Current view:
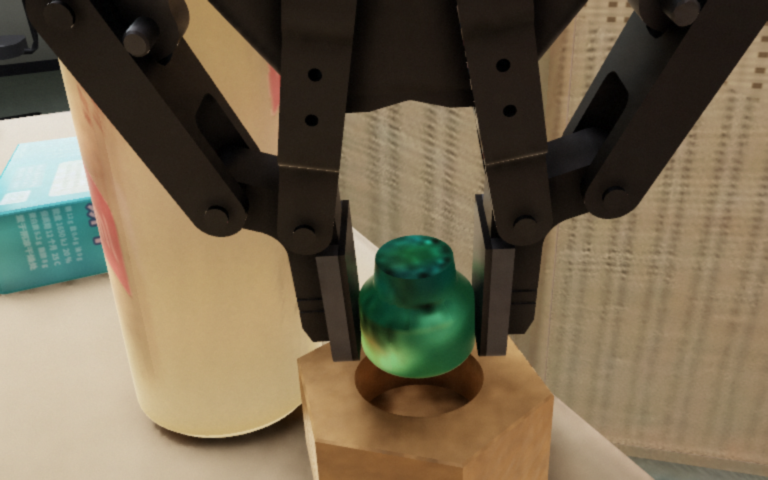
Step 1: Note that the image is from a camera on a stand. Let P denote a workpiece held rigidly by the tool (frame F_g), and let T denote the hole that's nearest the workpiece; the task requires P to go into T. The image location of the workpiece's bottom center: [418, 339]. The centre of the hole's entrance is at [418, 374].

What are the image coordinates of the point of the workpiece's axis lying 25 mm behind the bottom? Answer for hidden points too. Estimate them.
[414, 266]
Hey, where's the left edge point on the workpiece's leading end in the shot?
[361, 341]
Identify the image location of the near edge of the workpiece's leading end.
[419, 380]
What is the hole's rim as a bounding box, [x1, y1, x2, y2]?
[354, 339, 483, 416]
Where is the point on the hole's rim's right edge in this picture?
[483, 373]
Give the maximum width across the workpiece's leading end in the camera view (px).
114 px
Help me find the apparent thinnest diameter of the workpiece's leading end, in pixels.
75 px
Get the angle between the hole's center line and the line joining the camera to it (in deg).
54 degrees
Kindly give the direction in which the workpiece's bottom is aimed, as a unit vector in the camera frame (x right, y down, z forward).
[0.07, 0.84, 0.54]
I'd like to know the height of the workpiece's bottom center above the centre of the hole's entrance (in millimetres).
10.4 mm
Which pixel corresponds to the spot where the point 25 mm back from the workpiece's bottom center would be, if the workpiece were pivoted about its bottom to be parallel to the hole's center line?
[416, 259]
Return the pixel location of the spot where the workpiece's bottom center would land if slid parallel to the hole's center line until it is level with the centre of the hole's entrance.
[419, 370]
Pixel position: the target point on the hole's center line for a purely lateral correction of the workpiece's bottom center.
[418, 343]
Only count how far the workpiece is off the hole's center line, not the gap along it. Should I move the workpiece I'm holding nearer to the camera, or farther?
I should move it nearer.
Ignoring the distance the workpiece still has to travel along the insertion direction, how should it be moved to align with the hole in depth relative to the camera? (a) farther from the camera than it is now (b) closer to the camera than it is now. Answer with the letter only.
b
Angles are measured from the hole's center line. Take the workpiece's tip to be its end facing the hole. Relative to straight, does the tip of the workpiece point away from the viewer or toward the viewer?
away
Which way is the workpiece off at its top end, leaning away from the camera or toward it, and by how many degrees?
Toward the camera, 8°
